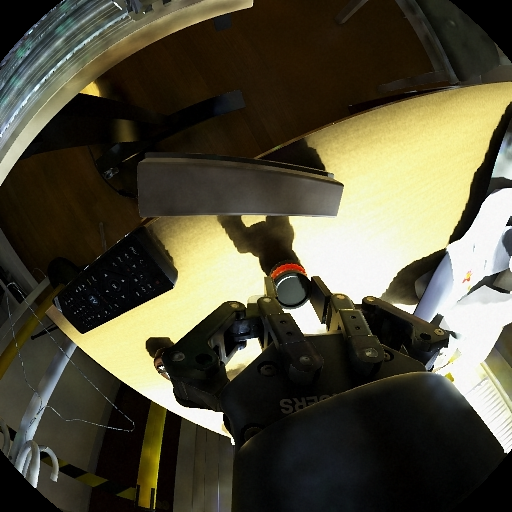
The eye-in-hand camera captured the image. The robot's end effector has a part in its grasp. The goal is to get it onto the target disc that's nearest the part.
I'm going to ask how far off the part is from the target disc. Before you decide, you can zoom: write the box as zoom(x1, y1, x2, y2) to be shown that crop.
zoom(240, 240, 340, 340)
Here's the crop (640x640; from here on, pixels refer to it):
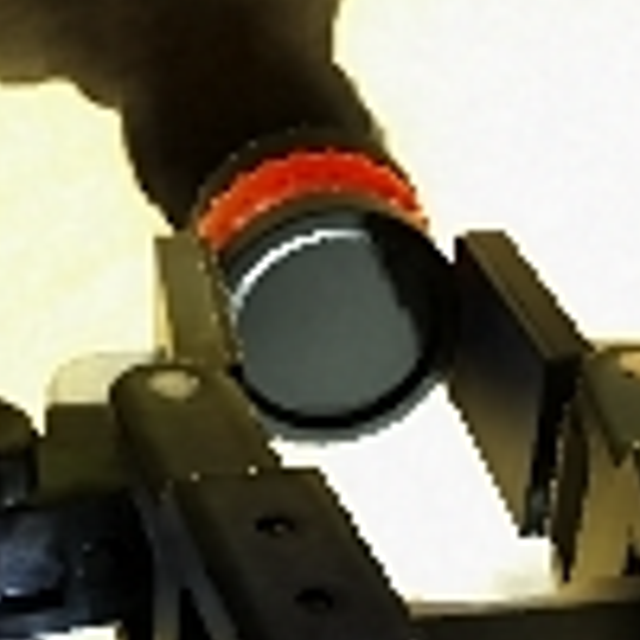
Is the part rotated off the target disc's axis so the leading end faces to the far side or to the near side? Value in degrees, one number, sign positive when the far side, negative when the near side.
+11
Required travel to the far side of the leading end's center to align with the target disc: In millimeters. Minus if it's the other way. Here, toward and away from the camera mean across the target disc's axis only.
+2.4
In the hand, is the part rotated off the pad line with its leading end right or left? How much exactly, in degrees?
Can't tell exactly from this view: somewhere between 10 deg left and 19 deg right. A closer look or another angle would help.
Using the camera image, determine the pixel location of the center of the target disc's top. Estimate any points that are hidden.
[318, 279]
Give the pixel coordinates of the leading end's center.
[325, 309]
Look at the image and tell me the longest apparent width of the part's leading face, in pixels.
260 px
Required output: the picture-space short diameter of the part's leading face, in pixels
227 px
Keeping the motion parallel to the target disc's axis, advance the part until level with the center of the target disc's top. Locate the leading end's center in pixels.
[311, 265]
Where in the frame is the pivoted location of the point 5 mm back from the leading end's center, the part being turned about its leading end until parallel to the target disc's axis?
[333, 334]
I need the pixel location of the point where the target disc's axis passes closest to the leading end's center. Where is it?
[332, 323]
